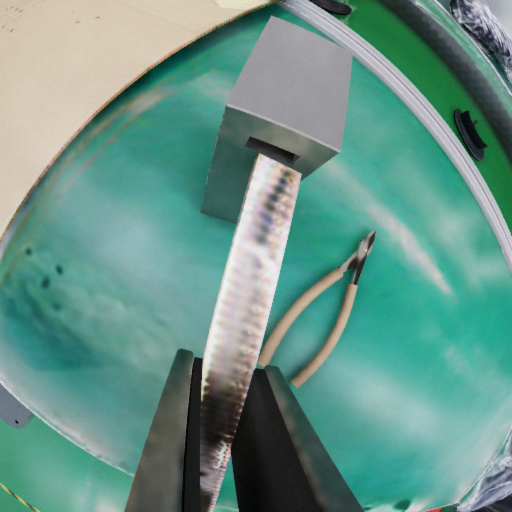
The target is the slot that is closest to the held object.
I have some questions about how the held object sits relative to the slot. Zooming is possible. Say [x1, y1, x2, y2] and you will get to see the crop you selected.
[200, 110, 420, 330]
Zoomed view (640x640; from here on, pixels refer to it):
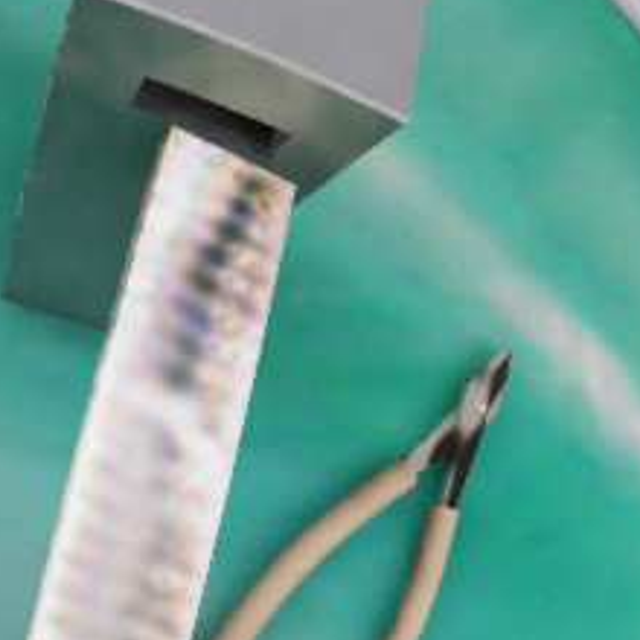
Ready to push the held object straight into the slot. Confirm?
Not yet. Swing the held object's tail end 4° to the near side, pivoting on its leading end. Shift the held object 2 mm left and 3 mm to the near side. Then guide it straight in.
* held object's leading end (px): [228, 156]
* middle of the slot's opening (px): [210, 118]
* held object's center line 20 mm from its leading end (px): [173, 370]
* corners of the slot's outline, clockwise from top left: [145, 76], [292, 135], [268, 158], [130, 105]
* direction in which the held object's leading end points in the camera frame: [0.25, -0.97, 0.05]
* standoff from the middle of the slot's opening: 1 mm
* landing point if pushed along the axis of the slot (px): [232, 143]
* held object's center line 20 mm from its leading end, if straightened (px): [170, 366]
